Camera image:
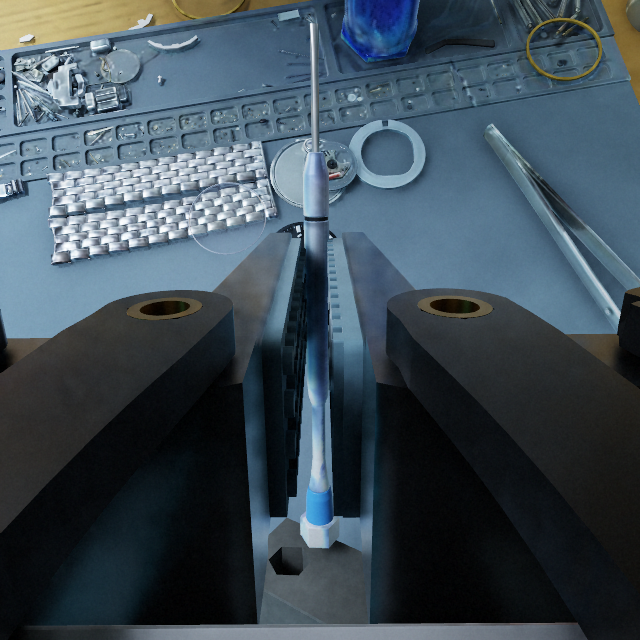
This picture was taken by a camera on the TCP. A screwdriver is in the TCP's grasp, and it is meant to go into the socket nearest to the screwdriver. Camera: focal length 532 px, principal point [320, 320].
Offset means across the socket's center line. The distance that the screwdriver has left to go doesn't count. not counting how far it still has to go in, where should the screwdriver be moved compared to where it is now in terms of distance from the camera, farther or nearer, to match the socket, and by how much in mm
nearer, 2.5 mm
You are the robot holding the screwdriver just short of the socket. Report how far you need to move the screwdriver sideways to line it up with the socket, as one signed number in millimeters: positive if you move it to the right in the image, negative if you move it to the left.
-7.6 mm
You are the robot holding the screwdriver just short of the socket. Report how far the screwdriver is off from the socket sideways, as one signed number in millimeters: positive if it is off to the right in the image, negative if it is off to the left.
+7.6 mm
